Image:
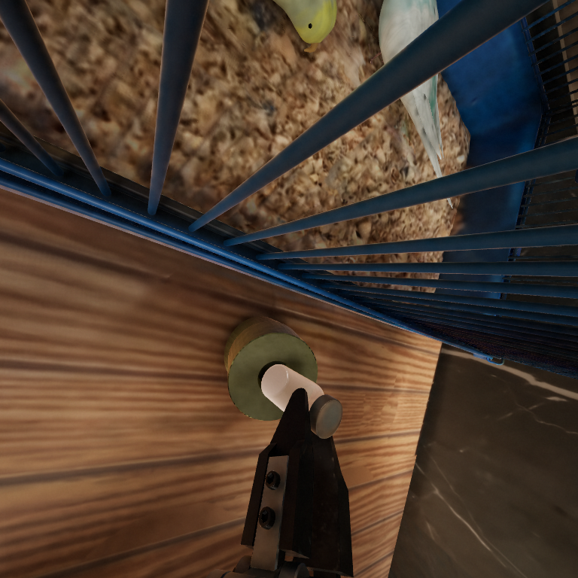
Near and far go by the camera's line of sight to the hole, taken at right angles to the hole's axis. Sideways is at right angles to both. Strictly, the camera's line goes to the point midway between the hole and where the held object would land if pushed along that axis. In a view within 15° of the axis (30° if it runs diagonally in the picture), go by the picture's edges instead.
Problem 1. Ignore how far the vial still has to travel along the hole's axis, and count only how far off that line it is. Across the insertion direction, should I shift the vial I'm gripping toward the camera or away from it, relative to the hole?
I should shift it away from the camera.
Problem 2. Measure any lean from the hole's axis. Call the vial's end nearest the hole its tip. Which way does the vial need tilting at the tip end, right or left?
Right
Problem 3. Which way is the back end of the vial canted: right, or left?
It's canted right.
